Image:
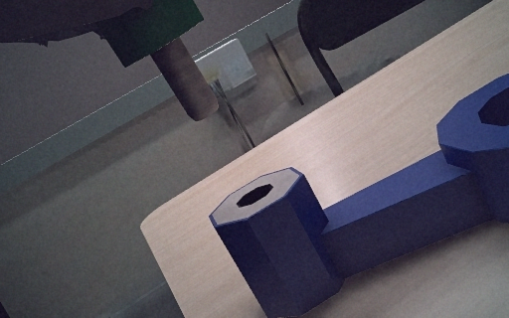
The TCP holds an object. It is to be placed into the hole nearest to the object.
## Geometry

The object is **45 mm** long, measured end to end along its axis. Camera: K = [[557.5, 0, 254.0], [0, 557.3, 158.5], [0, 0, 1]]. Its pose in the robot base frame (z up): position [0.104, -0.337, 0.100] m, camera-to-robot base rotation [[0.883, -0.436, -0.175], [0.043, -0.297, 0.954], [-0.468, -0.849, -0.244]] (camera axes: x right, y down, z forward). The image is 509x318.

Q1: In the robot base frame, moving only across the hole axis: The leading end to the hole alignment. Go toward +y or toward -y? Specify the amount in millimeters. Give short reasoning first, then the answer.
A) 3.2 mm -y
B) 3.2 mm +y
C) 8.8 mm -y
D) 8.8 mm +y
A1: Move to the right ≈ 0.6 mm, along [0.98, 0.21, 0.00]
Move away from the viewer ≈ -3.4 mm, along [-0.21, 0.98, 0.00]
y: 0.6 × 0.21 + -3.4 × 0.98 = -3.2 mm
Answer: A

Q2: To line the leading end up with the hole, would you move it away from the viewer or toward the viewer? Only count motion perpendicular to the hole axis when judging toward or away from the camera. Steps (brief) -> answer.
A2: Leading end at [207, 114], hole at [254, 195]
Gap along the axis ≈ 33.1 mm
Pushed straight in, it lands at [251, 193]
Its miss has a component of 2.8 px away from the viewer
Scale that way ≈ 0.83 px/mm
Offset = 2.8 / 0.83 = 3.4 mm
Answer: Toward

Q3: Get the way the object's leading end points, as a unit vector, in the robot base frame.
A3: [0.03, 0.07, -1.00]

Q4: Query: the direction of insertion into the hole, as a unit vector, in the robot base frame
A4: [0.00, 0.00, -1.00]

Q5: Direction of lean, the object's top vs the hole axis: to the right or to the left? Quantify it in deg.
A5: 2° left

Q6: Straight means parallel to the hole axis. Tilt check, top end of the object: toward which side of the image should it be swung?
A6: Right

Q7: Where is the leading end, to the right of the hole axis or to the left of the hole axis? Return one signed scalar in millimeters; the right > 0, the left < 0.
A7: -0.6
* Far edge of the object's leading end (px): [205, 111]
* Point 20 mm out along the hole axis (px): [227, 147]
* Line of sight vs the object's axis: 79°
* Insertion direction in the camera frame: [0.47, 0.85, 0.24]
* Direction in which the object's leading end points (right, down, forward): [0.49, 0.81, 0.31]
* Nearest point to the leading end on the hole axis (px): [209, 114]
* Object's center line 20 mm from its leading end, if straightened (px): [178, 62]
